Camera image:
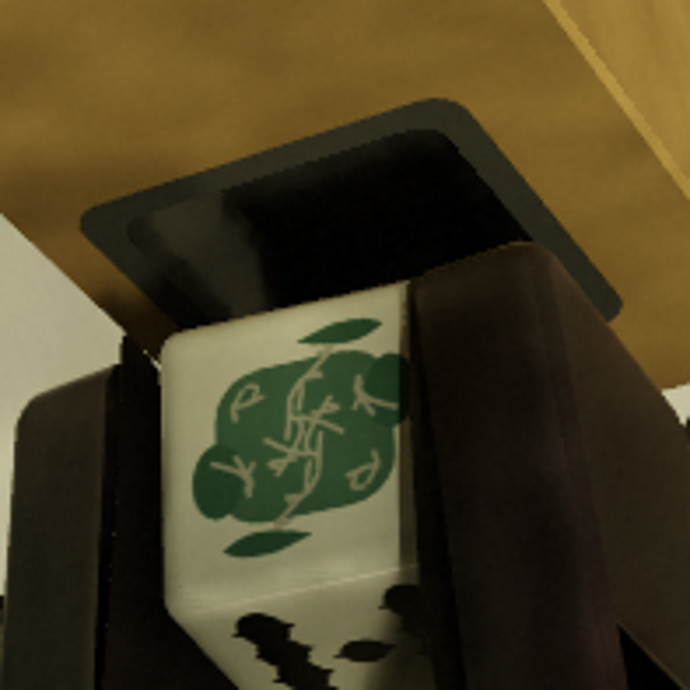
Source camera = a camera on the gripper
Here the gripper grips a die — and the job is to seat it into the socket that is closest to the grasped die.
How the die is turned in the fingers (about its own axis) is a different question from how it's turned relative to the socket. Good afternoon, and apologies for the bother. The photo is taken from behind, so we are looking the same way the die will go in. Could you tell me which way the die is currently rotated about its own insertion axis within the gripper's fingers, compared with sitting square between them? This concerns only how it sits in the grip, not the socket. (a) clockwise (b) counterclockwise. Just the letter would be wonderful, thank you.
a
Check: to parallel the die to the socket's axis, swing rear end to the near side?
yes
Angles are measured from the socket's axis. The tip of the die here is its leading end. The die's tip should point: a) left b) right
b
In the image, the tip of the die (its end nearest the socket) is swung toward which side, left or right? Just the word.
left
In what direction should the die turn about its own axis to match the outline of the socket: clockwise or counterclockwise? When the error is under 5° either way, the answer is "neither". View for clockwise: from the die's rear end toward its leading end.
counterclockwise
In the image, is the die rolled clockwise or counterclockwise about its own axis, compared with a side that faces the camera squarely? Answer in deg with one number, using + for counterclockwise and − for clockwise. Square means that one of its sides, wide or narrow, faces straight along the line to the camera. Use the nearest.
16.4
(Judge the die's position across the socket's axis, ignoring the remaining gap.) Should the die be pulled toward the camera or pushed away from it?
pushed
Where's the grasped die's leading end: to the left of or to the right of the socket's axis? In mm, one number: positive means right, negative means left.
-0.5
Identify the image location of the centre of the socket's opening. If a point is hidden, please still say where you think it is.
(355, 266)
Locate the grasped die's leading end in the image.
(347, 367)
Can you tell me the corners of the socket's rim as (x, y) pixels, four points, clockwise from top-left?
(113, 224), (436, 121), (588, 307), (284, 394)
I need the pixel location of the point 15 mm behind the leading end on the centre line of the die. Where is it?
(366, 629)
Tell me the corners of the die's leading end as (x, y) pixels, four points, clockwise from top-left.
(152, 328), (447, 260), (532, 405), (257, 464)
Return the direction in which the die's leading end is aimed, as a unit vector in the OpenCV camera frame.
[-0.04, -0.79, 0.61]
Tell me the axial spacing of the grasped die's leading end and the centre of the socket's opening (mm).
8.0 mm
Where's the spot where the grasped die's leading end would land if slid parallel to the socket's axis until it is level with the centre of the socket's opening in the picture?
(346, 244)
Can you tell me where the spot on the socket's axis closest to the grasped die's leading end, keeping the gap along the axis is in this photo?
(356, 389)
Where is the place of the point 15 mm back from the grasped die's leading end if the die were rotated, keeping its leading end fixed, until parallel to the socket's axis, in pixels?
(350, 624)
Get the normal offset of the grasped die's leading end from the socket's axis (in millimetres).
2.2 mm
